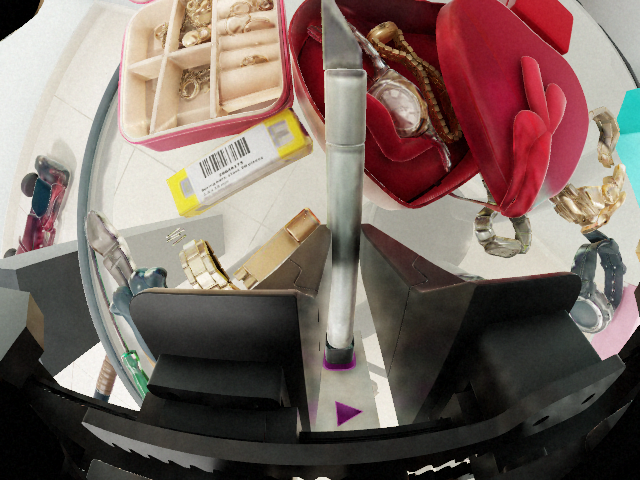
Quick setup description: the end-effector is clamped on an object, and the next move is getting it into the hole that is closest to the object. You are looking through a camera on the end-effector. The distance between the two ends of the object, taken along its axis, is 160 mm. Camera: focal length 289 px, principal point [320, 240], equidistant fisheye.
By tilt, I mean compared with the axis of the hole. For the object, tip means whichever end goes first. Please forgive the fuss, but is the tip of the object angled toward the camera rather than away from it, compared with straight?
No
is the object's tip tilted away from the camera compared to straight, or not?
yes
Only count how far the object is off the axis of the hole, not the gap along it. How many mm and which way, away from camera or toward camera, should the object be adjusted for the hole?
2 mm toward the camera.
